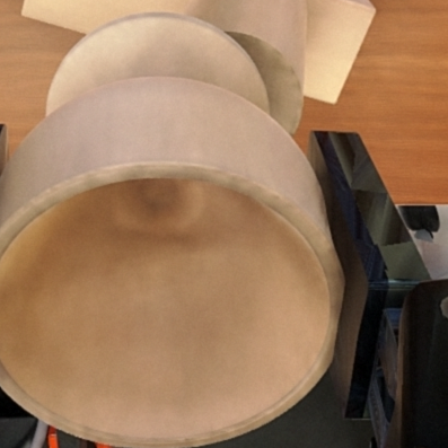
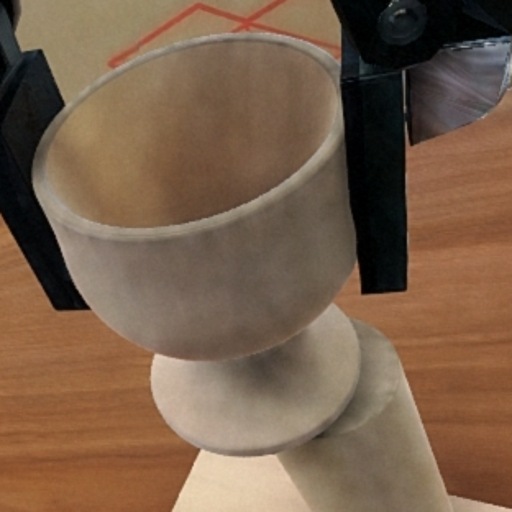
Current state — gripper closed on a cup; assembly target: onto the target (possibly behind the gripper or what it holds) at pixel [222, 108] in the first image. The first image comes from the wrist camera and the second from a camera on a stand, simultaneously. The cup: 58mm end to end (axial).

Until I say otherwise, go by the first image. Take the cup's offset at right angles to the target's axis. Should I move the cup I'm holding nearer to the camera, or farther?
I should move it farther.
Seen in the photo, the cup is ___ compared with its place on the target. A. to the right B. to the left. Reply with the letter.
B
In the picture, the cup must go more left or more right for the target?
More right
